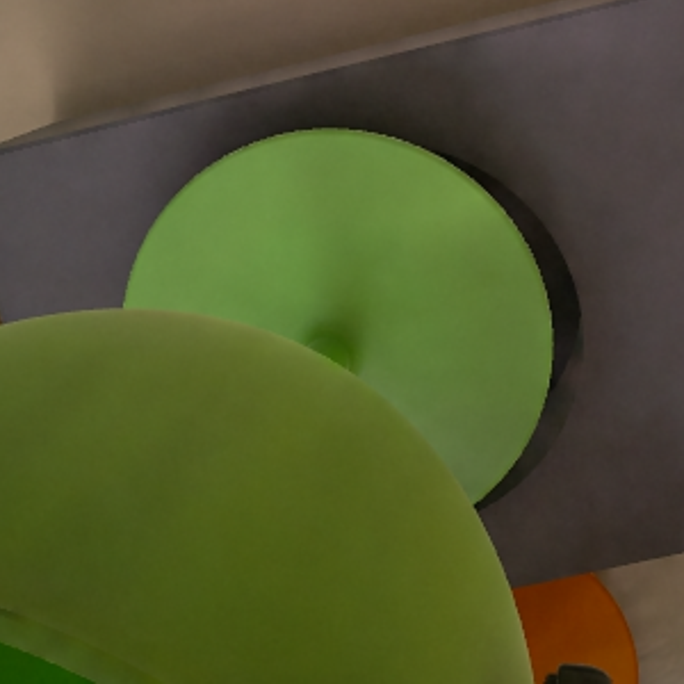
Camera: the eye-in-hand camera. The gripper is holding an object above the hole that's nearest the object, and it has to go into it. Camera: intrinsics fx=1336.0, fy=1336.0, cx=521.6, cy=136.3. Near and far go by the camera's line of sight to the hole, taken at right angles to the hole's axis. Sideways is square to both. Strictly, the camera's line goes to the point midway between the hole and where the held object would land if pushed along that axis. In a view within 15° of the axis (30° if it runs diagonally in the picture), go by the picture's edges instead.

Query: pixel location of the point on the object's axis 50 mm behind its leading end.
(274, 450)
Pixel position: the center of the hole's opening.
(380, 341)
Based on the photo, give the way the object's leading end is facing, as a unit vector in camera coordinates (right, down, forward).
[0.04, -0.15, 0.99]
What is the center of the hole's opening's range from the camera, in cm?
26.1 cm
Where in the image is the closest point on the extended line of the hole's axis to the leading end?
(364, 378)
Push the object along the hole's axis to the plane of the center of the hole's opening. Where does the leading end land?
(356, 307)
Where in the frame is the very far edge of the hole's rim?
(294, 510)
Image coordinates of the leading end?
(337, 341)
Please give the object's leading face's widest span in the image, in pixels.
431 px
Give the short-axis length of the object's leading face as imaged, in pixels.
410 px
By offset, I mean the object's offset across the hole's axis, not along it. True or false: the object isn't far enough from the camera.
True
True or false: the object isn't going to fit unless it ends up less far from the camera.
False
